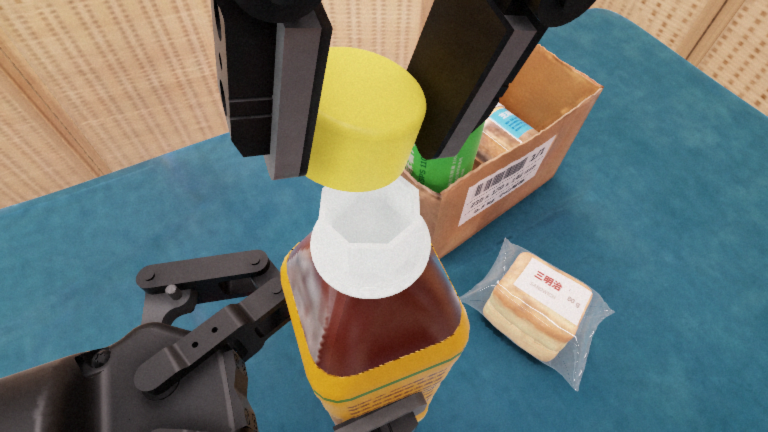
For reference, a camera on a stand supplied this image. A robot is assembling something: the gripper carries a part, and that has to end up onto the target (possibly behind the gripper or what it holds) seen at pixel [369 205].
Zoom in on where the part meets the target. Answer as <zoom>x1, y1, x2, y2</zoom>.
<zoom>210, 50, 480, 320</zoom>
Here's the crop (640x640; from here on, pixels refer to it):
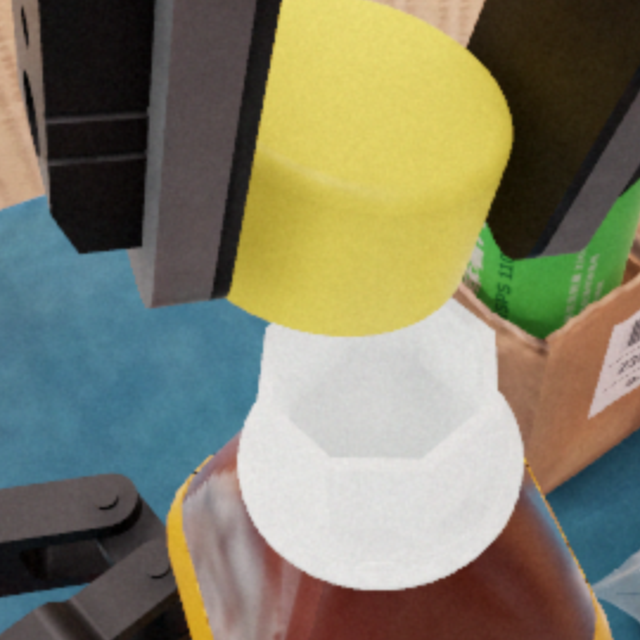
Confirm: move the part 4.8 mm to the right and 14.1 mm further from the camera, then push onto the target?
Not yet. That move goes the wrong way. Tilt the part's rear end 14° to the left and 3° nearer to the camera, pivoting on its bottom. Move the part 4.8 mm to the right and 14.1 mm nearer to the camera. Then push it straight on.
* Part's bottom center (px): (323, 223)
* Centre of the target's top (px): (379, 367)
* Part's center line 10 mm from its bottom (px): (341, 147)
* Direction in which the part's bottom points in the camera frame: [-0.25, 0.60, 0.76]
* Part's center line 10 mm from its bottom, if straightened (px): (316, 150)
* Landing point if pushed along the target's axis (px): (326, 264)
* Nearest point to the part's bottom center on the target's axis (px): (377, 328)
